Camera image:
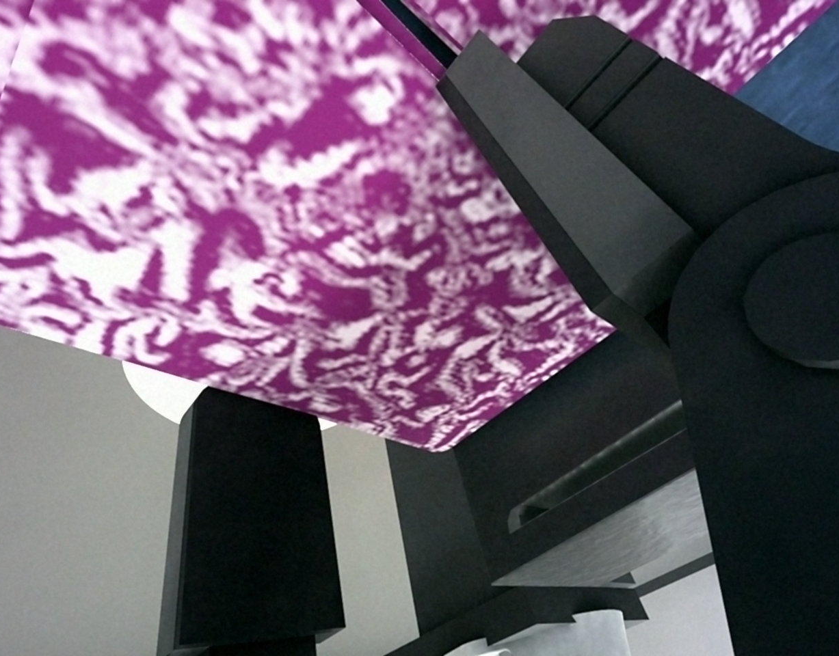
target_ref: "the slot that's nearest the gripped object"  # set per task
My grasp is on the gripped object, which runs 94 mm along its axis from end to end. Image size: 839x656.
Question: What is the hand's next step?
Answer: Shift the gripped object 5.8 mm down in the image and 18.2 mm closer to the camera. Then slide it straight in.
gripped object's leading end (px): (543, 376)
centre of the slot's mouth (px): (635, 445)
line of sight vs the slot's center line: 28.6°
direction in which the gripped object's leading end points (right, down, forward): [0.73, 0.35, 0.59]
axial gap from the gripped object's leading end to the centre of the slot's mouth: 9.0 mm
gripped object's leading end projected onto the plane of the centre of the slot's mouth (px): (568, 387)
